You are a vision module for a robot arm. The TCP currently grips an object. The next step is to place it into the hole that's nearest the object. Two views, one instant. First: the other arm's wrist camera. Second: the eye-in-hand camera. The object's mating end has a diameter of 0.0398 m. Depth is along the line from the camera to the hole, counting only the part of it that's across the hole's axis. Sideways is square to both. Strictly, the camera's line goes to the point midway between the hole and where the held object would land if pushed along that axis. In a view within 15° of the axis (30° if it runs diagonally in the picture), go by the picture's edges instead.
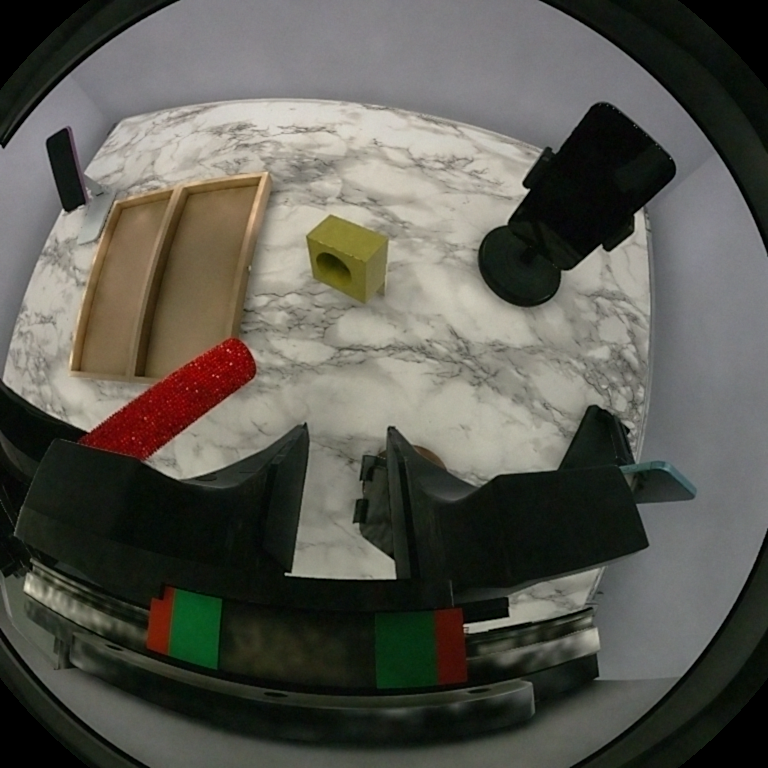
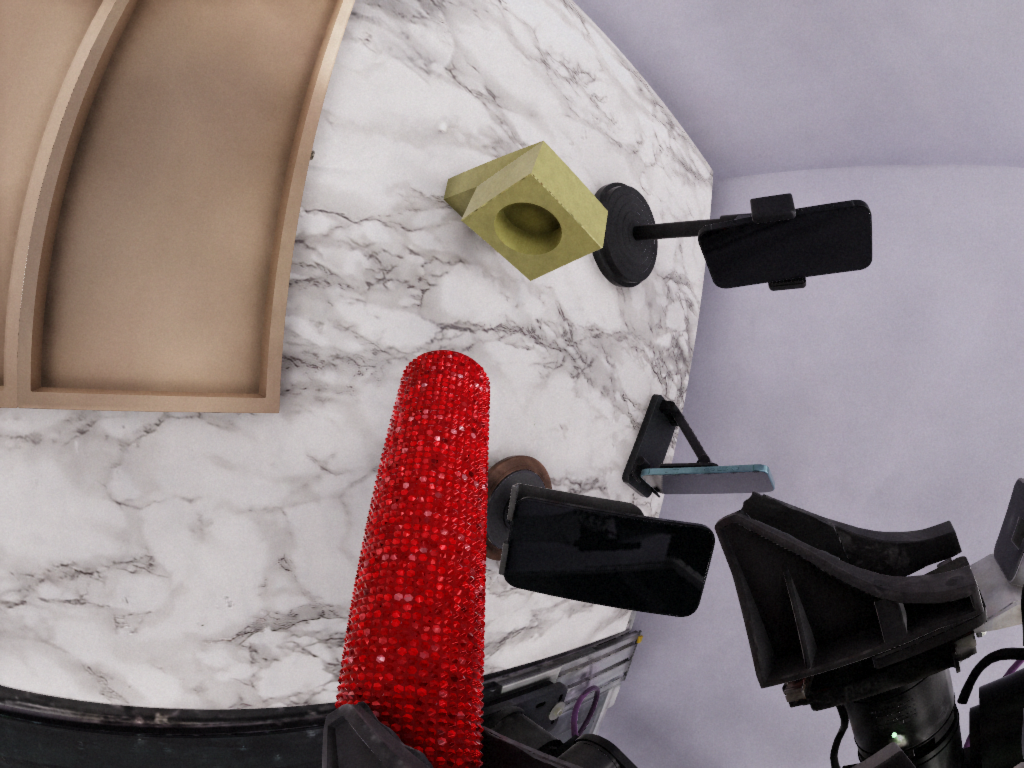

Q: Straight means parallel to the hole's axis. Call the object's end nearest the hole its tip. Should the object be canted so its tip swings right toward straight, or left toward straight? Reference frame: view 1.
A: Left
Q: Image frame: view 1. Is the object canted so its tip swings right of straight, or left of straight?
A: Right
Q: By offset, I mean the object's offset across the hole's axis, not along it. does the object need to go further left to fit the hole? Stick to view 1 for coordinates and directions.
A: no
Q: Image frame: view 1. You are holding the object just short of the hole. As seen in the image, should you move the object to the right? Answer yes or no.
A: Yes
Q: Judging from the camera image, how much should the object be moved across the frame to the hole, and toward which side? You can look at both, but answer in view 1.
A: 9 mm toward the right
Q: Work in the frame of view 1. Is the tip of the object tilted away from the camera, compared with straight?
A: Yes
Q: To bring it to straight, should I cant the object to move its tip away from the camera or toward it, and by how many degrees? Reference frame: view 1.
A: Tip toward the camera, 17.6°
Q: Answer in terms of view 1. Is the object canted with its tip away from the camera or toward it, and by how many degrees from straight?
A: Tip away from the camera, 17.6°
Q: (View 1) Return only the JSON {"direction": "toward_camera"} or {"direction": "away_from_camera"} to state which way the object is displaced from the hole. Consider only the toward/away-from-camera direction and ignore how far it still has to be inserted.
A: {"direction": "away_from_camera"}
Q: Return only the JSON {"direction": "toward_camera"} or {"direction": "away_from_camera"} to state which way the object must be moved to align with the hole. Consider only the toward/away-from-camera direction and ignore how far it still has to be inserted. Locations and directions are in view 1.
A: {"direction": "toward_camera"}
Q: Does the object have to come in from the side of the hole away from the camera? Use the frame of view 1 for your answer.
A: Yes
